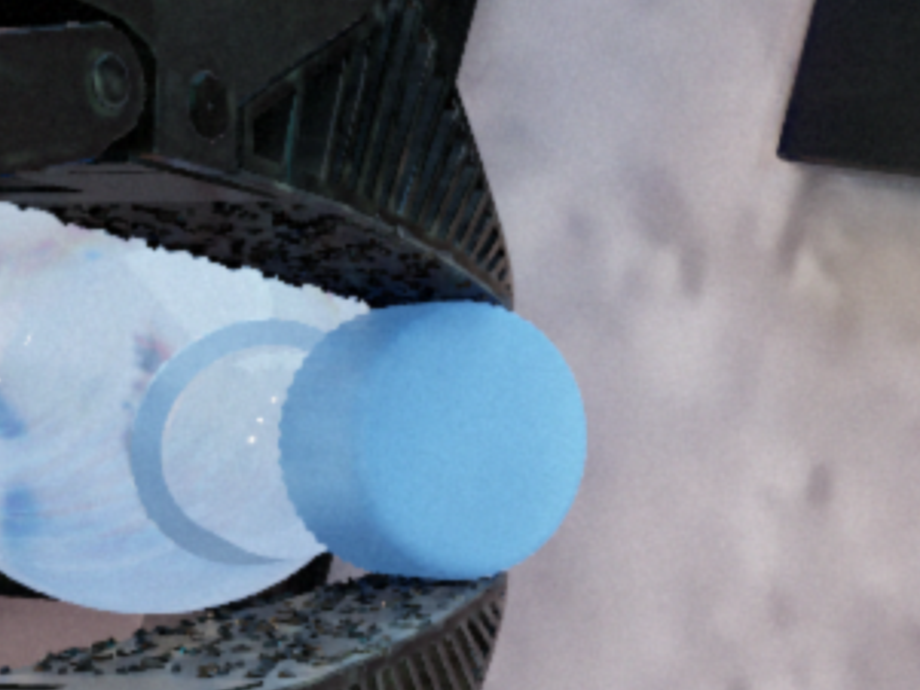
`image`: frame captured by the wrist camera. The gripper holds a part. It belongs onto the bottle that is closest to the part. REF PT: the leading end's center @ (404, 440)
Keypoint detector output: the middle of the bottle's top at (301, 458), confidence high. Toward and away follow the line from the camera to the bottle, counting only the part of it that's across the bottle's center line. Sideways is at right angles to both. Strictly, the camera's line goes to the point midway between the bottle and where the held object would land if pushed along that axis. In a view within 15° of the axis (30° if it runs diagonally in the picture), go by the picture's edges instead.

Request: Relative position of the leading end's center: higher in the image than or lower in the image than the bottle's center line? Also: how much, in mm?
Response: 6 mm higher

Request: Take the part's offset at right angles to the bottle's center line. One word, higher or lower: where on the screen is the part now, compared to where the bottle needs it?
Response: higher

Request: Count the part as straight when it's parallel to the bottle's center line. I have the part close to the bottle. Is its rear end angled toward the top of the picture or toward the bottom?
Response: Top

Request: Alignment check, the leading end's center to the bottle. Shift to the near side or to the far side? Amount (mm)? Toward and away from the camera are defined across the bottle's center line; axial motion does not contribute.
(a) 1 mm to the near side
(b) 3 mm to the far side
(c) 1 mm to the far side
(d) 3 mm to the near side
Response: b

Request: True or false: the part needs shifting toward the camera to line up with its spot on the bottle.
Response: False

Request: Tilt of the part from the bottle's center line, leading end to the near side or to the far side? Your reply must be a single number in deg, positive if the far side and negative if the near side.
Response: -2

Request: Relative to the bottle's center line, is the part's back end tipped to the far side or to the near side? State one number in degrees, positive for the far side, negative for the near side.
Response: 2
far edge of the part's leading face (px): (509, 484)
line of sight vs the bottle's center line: 27°
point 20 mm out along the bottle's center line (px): (379, 491)
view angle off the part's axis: 34°
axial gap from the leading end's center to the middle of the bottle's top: 26 mm
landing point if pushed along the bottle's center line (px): (303, 402)
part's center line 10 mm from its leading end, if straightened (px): (449, 457)
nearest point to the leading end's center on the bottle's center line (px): (402, 501)
